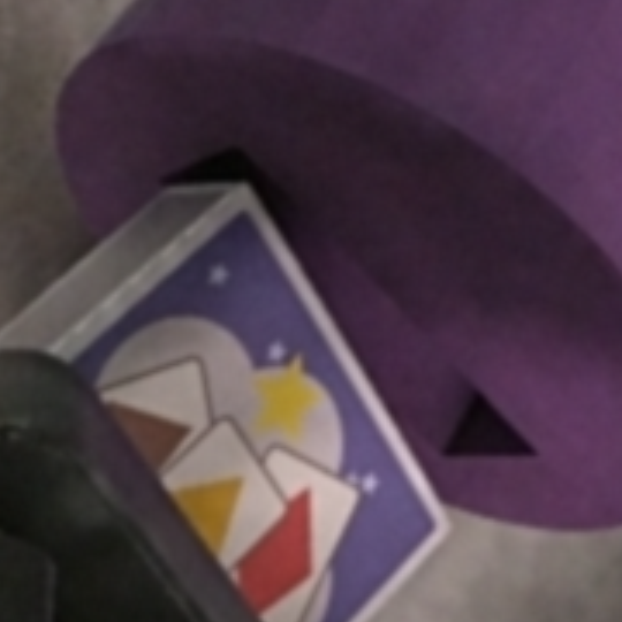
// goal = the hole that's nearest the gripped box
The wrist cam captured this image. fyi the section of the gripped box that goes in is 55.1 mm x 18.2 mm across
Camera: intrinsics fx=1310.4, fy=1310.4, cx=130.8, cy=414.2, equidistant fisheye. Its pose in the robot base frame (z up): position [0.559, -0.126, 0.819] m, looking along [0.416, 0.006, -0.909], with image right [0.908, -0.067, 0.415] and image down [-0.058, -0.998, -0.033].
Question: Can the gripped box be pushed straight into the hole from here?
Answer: Not yet. Swing the gripped box's tail end 11 deg right, pivoting on its leading end. Twist it 9 deg counterclockwise, as seen from its tail end. Then guide it straight in.

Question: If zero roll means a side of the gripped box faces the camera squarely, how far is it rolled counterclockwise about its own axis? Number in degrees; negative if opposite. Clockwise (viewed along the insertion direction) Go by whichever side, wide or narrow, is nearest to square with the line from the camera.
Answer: -28

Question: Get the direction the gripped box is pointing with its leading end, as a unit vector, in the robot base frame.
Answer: [0.80, 0.60, 0.05]

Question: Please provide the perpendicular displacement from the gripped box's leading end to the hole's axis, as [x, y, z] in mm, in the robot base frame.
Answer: [0.4, -0.4, 0.2]

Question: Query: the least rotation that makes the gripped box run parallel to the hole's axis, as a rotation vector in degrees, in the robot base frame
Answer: [-2, 2, 11]

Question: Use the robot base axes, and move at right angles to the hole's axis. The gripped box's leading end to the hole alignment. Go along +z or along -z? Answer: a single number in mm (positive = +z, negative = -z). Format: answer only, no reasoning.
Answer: 0.2

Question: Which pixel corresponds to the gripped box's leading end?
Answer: [320, 357]

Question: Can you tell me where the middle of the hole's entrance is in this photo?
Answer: [352, 317]

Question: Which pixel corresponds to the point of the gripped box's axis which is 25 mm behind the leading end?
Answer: [183, 488]

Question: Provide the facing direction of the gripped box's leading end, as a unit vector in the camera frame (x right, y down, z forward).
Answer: [0.71, -0.65, 0.29]

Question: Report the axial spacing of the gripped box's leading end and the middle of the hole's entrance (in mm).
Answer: 7.3 mm

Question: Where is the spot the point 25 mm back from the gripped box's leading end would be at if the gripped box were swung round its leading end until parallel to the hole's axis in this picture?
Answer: [213, 515]

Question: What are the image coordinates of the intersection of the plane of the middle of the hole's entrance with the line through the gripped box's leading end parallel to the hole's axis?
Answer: [348, 314]

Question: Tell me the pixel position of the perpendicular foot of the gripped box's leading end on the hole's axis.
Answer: [323, 360]
